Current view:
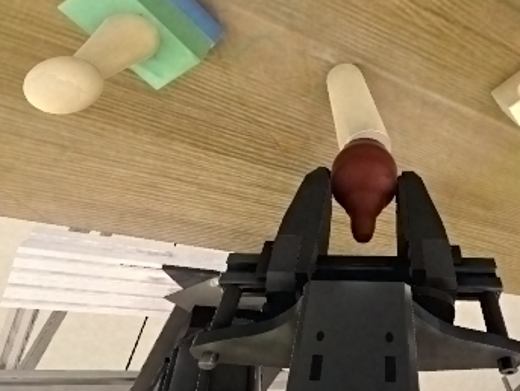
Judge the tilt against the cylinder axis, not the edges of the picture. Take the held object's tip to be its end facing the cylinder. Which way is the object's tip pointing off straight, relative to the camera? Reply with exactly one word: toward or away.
away

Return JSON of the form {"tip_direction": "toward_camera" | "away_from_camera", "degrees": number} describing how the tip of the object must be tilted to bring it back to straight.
{"tip_direction": "toward_camera", "degrees": 3.3}

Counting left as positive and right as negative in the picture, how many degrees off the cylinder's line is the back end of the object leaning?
12.2°

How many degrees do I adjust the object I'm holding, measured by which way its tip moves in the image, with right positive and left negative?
-12.2°

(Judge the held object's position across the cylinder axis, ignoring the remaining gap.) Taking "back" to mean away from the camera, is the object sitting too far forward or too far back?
too far forward

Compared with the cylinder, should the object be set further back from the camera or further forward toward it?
Further back

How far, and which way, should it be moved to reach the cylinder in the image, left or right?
1.9 mm right

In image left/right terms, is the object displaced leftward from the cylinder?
Yes
